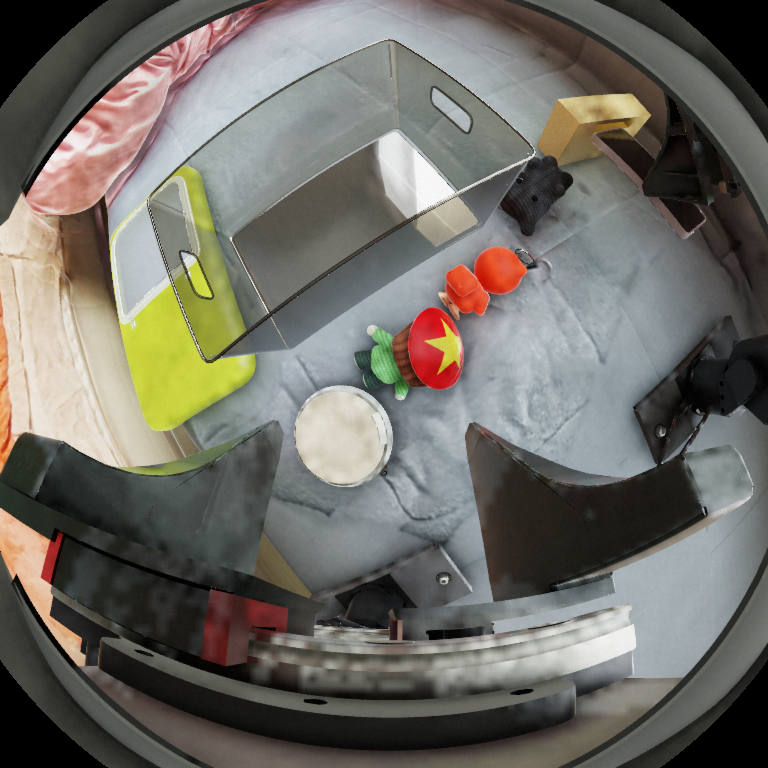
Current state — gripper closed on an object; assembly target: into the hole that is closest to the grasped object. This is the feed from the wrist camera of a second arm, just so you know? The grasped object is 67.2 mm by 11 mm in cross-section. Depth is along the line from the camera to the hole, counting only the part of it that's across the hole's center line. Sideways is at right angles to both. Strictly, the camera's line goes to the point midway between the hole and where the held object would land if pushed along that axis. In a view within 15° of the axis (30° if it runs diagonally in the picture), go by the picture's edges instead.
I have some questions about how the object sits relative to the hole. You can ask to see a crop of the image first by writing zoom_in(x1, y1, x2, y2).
zoom_in(500, 50, 720, 270)
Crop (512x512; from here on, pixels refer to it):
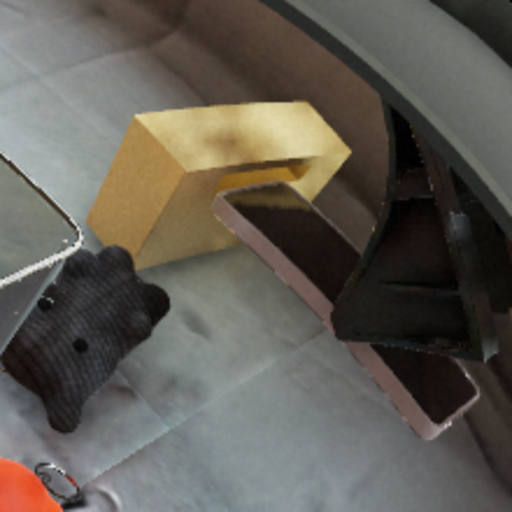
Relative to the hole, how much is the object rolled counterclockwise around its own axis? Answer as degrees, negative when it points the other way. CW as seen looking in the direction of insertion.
-6
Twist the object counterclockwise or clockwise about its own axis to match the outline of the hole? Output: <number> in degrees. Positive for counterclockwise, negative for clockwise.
+6
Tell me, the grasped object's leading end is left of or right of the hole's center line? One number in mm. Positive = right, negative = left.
-13.3
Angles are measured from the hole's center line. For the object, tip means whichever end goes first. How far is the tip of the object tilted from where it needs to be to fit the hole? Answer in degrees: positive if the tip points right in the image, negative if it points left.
-11°
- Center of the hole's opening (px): (265, 177)
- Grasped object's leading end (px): (245, 191)
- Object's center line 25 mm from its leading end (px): (284, 226)
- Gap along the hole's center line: 4.3 mm
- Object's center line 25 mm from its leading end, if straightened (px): (277, 232)
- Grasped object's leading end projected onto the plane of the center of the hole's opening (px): (239, 184)
